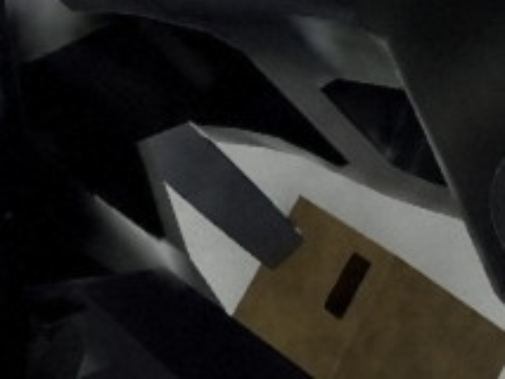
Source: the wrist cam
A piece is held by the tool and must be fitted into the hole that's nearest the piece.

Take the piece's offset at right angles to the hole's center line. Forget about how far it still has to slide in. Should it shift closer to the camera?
Yes
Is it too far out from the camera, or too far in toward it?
Too far out from the camera, 8 mm.
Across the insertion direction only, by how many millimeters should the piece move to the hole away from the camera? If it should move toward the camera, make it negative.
-8 mm
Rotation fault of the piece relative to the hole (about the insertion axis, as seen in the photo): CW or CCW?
CW
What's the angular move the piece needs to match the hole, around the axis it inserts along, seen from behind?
14 degrees counterclockwise
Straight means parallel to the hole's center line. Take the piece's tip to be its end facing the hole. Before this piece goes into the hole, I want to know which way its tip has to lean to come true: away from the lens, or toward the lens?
Away from the lens
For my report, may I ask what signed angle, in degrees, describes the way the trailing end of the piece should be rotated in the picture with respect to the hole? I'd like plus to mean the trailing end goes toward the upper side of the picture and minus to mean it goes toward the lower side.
-7°
